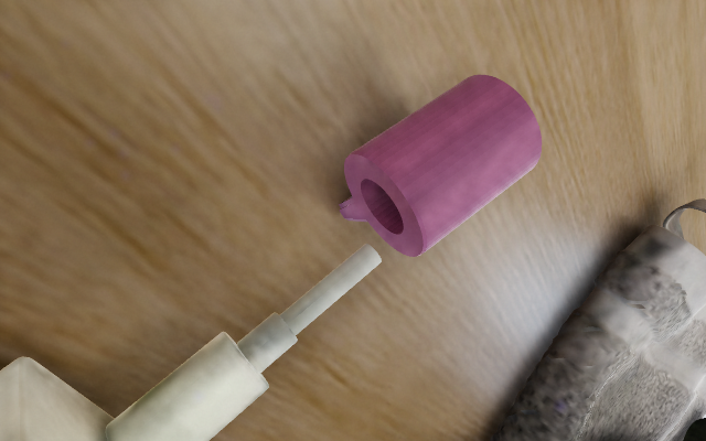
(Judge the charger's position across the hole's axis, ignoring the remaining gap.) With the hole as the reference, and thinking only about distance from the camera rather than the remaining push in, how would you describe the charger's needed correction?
Further from the camera

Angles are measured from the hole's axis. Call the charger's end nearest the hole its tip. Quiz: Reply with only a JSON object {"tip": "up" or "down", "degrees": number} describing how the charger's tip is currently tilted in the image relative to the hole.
{"tip": "up", "degrees": 3}

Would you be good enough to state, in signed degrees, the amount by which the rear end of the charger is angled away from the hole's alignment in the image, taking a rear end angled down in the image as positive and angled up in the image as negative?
+3°

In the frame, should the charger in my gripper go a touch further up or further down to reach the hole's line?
up

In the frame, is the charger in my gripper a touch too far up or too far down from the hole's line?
down
